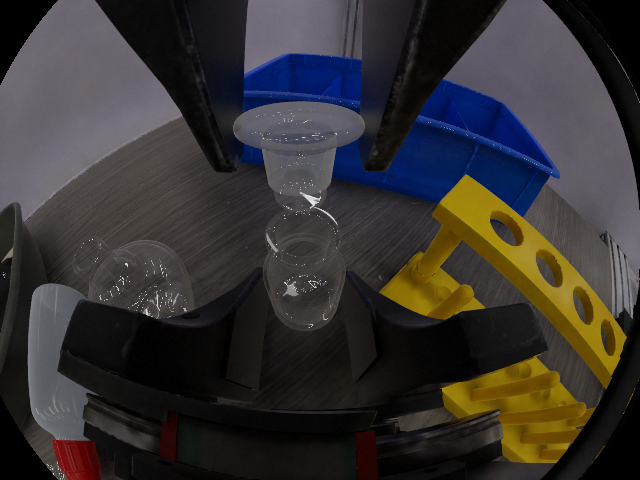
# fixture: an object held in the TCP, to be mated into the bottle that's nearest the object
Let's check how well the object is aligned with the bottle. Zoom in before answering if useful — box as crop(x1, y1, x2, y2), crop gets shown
crop(170, 90, 390, 310)
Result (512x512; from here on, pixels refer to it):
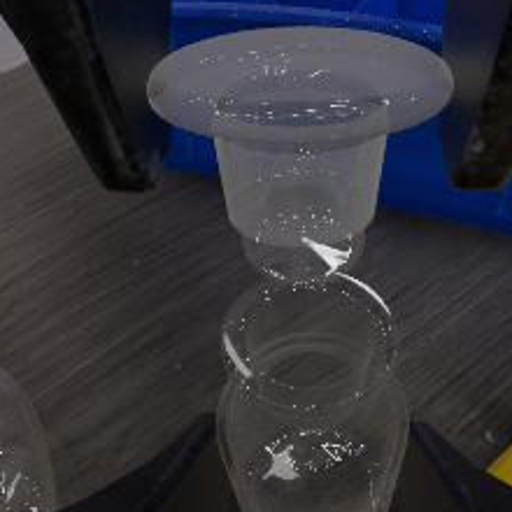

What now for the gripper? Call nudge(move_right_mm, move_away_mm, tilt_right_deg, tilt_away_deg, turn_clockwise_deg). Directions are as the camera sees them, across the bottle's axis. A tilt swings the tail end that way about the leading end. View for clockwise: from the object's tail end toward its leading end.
nudge(0.7, -0.5, 0, -9, 0)
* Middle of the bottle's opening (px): [309, 331]
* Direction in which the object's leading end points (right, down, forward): [-0.03, 0.71, 0.70]
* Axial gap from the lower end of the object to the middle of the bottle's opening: 29.1 mm
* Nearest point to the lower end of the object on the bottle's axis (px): [306, 208]
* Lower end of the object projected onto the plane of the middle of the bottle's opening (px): [305, 329]
